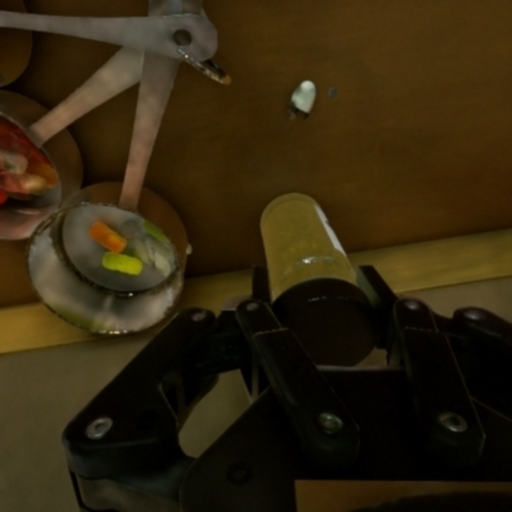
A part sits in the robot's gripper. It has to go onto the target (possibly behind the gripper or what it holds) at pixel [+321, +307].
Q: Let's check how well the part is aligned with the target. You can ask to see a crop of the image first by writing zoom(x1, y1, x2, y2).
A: zoom(210, 230, 390, 410)
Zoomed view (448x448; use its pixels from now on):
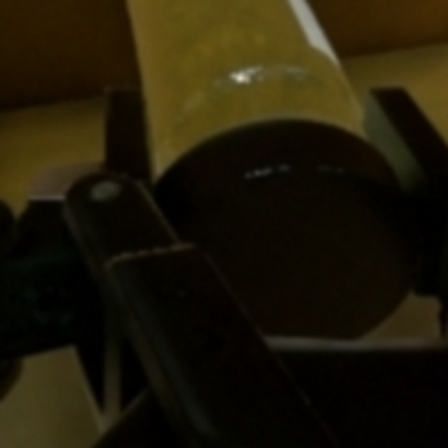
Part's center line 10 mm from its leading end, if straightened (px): [284, 265]

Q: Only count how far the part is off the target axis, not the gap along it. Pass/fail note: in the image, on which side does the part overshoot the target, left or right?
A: Left

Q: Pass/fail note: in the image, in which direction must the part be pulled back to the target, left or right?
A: Right

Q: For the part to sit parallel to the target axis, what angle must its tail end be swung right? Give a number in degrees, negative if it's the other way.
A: 1.9

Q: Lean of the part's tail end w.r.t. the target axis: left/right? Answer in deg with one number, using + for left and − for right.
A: 1.9
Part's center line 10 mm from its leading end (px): [282, 265]
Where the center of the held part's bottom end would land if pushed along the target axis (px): [253, 170]
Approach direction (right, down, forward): [-0.08, -0.54, 0.84]
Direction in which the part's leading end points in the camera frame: [-0.04, -0.55, 0.83]

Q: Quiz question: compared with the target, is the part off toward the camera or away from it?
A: Toward it
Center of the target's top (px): [276, 193]
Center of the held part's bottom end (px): [270, 221]
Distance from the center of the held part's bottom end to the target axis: 7.7 mm
